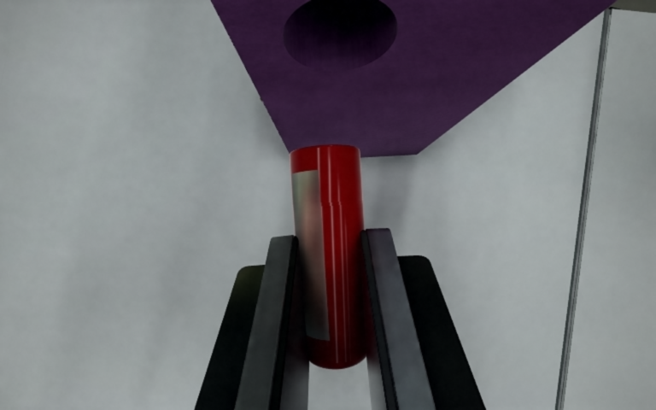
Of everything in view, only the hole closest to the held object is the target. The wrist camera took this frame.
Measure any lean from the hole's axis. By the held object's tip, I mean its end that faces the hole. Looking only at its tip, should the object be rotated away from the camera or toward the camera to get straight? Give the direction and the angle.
Away from the camera, 4°
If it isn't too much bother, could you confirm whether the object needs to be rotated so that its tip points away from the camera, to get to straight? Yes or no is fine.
Yes
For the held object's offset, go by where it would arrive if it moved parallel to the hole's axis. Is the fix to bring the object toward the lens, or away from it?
Toward the lens, 13.7 mm.
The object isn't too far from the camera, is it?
Yes, it is.
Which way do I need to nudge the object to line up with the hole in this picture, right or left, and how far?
Right, 4.4 mm
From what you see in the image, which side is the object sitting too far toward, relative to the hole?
The left
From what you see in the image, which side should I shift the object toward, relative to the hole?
The right
